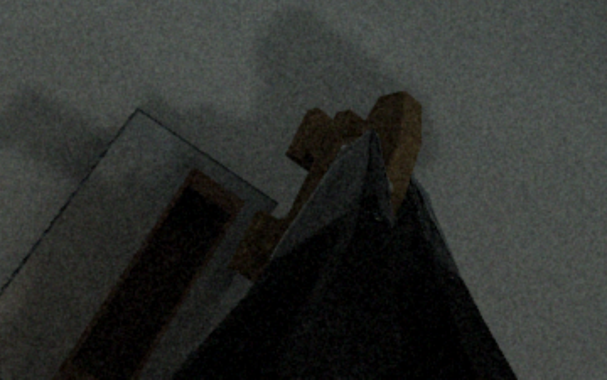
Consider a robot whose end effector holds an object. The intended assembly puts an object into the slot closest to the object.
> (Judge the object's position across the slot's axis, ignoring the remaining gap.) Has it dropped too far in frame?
No
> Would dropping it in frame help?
Yes
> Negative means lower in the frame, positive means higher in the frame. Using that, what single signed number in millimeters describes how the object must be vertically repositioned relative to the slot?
-23.8 mm
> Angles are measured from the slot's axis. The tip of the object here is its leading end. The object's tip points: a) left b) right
a
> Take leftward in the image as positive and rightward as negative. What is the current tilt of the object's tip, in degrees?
10°
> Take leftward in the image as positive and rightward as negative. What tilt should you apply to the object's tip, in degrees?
-10°
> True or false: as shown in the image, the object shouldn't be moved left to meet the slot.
False
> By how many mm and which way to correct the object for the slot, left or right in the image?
30.5 mm left
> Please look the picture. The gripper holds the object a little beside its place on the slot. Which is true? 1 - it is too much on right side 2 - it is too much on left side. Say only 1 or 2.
1
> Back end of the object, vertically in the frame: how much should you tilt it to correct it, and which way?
3°, down
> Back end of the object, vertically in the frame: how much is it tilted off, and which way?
3°, up
